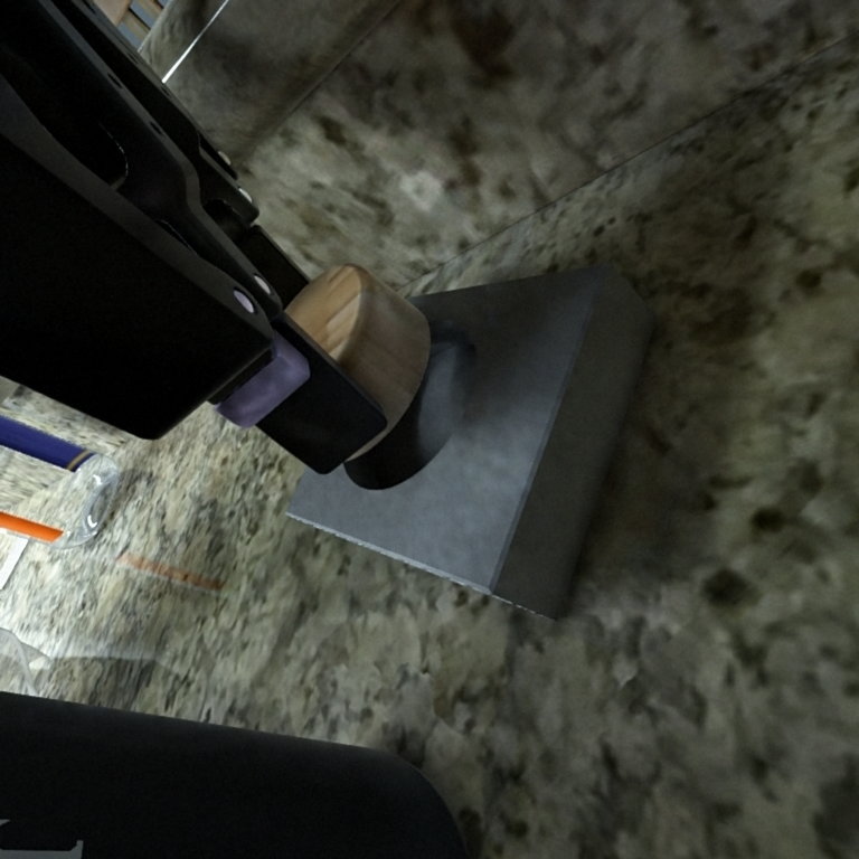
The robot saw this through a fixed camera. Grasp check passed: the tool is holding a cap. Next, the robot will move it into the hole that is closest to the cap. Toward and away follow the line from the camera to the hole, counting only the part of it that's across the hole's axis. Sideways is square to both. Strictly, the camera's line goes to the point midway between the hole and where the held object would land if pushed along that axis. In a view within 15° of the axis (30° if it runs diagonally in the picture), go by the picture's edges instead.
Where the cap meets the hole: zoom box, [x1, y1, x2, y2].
[250, 250, 540, 540]
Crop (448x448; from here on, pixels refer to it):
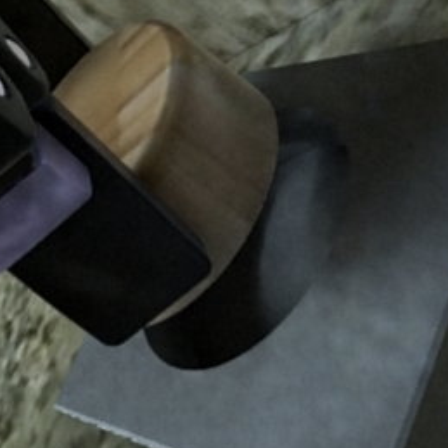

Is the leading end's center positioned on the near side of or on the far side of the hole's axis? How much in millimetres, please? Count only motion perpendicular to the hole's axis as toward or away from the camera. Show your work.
Leading end at [181, 204], hole at [236, 233]
Gap along the axis ≈ 9.9 mm
Pushed straight in, it lands at [220, 229]
Its miss has a component of 15.4 px to the far side
Scale that way ≈ 2.9 px/mm
Offset = 15.4 / 2.9 = 5.3 mm
Final answer: 5.3 mm to the far side

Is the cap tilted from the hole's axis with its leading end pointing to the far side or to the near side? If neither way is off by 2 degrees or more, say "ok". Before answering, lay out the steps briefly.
If it were straight, the cap would be seen about 61° from end-on
It's seen about 61° from end-on
Its tail end leans 61 - 61 = 0°
Final answer: ok

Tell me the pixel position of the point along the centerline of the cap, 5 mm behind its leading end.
[160, 191]

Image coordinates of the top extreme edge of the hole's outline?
[314, 109]

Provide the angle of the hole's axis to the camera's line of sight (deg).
57

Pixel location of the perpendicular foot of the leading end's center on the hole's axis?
[196, 208]
